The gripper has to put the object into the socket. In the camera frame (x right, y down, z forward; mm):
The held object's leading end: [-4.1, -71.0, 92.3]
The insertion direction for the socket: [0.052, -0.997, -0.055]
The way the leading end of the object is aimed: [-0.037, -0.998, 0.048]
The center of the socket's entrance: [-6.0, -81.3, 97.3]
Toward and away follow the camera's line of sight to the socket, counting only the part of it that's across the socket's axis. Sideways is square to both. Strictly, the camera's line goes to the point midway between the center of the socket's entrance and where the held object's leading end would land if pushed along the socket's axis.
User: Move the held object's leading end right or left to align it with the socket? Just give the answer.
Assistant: Left
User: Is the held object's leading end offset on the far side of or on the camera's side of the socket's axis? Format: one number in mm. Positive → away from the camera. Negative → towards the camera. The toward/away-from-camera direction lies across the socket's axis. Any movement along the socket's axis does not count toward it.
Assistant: -5.8
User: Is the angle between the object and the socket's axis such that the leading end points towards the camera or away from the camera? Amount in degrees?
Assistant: 6.4° away
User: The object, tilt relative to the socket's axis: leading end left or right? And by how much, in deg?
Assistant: 4.5° left
